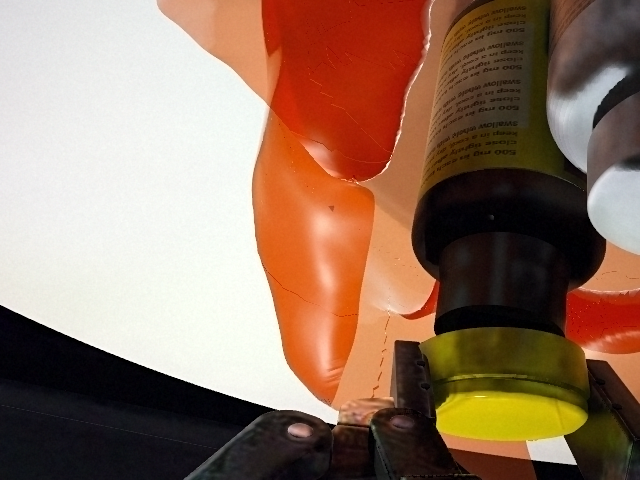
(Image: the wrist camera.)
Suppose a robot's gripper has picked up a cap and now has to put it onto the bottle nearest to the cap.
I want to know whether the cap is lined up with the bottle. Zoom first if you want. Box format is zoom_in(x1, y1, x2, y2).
zoom_in(350, 190, 640, 480)
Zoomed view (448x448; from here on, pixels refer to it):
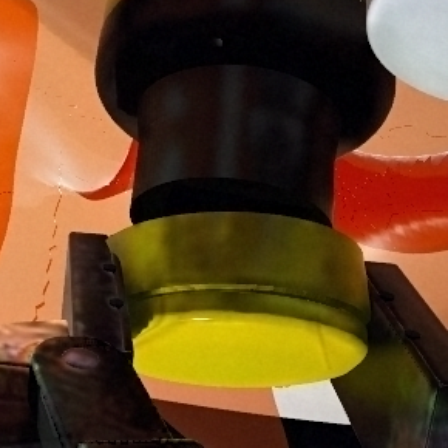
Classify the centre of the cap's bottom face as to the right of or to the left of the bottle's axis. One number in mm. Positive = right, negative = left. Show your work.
Leading end at (227, 260), bottle at (229, 225)
Gap along the axis ≈ 6.1 mm
Pushed straight on, it lands at (229, 225)
Its miss has a component of 0.8 px right
Scale that way ≈ 6.55 px/mm
Offset = 0.8 / 6.55 = 0.1 mm
=> 0.1
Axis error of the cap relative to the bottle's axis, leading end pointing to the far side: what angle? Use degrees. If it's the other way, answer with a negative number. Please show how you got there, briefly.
If it were straight, the cap would be seen about 66° from end-on
It's seen about 70° from end-on
Its rear end leans 70 - 66 = 4° to the far side, so its leading end points to the near side
=> -4
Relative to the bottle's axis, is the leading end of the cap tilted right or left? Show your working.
Leading end at (227, 260)
10 mm back along its center line: (229, 323)
If it were straight, that would be at (222, 321)
The difference has a component of 7.2 px right
At about 6.91 px/mm, that's 7.2 / 6.91 = 1.0 mm
Its rear end leans asin(1.0 / 10) = 6° that way, so its leading end points left
=> left
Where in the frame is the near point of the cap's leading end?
(232, 211)
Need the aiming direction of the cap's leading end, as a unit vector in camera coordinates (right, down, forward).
[0.09, -0.87, 0.48]
